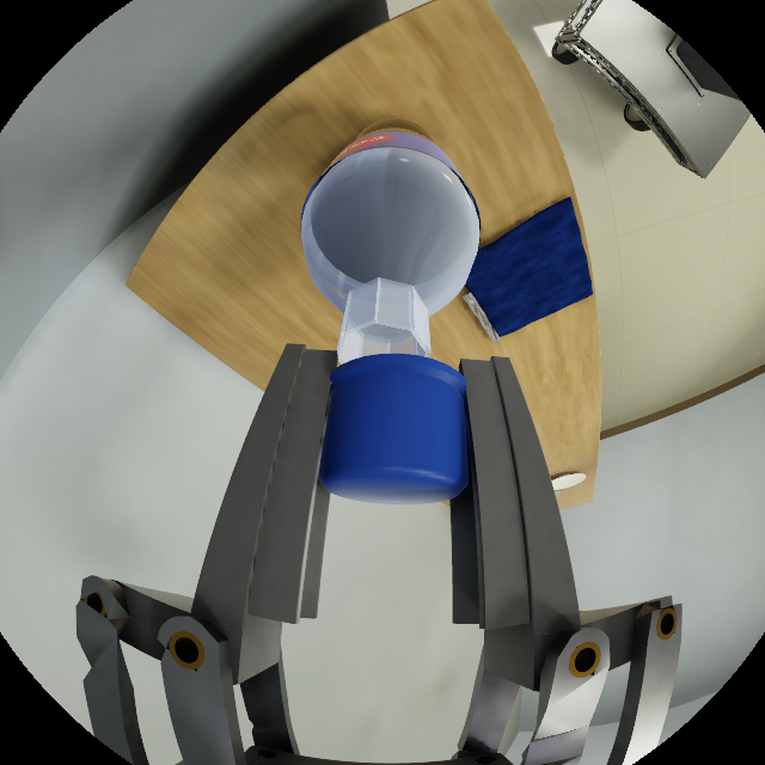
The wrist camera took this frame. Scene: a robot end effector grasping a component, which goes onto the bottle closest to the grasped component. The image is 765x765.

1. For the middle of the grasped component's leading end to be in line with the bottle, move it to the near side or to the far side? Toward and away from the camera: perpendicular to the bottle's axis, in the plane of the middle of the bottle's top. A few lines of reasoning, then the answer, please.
Leading end at (396, 396), bottle at (381, 355)
Gap along the axis ≈ 18.9 mm
Pushed straight on, it lands at (398, 339)
Its miss has a component of 17.2 px to the near side
Scale that way ≈ 2.45 px/mm
Offset = 17.2 / 2.45 = 7.0 mm
Answer: far side
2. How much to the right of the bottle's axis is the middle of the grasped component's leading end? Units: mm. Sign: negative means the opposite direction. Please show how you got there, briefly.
Leading end at (396, 396), bottle at (381, 355)
Gap along the axis ≈ 18.9 mm
Pushed straight on, it lands at (398, 339)
Its miss has a component of 15.5 px right
Scale that way ≈ 3.57 px/mm
Offset = 15.5 / 3.57 = 4.3 mm
Answer: 4.3
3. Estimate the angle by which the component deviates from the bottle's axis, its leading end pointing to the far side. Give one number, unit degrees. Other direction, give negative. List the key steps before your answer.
Leading end at (396, 396)
20 mm back along its center line: (393, 480)
If it were straight, that would be at (394, 477)
The difference has a component of 3.5 px to the far side
At about 1.62 px/mm, that's 3.5 / 1.62 = 2.2 mm
Its tail end leans asin(2.2 / 20) = 6° that way, so its leading end points to the near side
Answer: -6
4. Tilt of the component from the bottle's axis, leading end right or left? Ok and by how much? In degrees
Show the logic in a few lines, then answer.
Leading end at (396, 396)
20 mm back along its center line: (393, 480)
If it were straight, that would be at (394, 477)
The difference has a component of 0.3 px left
At about 4.88 px/mm, that's 0.3 / 4.88 = 0.1 mm
Its tail end leans asin(0.1 / 20) = 0° that way
Answer: 0°
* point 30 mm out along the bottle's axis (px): (375, 451)
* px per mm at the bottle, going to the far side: 2.3
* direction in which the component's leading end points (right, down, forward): [0.05, -0.86, 0.51]
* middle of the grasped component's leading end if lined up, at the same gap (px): (378, 411)
